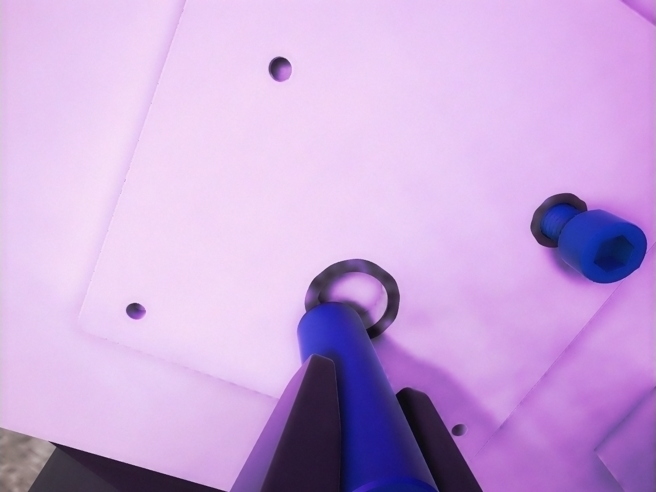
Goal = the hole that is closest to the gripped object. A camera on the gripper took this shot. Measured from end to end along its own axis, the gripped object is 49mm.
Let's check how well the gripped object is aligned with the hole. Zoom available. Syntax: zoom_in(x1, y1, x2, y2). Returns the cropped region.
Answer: zoom_in(120, 102, 510, 492)
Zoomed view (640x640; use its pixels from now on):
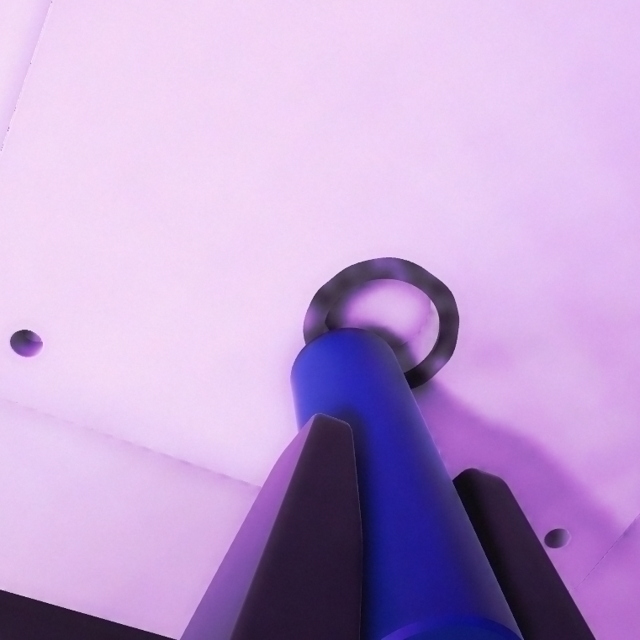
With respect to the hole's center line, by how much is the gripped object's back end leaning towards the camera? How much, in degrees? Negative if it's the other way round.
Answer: +3
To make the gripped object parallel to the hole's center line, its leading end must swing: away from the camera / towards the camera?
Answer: Towards
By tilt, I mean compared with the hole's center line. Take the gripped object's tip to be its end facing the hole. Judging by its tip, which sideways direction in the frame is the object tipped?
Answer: Left
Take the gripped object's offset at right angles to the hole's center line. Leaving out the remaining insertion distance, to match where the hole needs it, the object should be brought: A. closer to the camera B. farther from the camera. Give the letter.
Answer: A
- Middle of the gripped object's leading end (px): (344, 375)
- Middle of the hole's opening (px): (382, 331)
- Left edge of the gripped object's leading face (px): (290, 386)
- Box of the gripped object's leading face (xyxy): [290, 326, 397, 422]
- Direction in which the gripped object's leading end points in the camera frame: [-0.15, -0.32, 0.94]
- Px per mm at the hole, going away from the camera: 6.1
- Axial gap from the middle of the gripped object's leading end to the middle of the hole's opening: 1.6 mm
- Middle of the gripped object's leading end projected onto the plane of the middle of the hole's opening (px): (343, 368)
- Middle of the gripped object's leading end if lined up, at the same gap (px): (383, 337)
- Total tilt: 6°
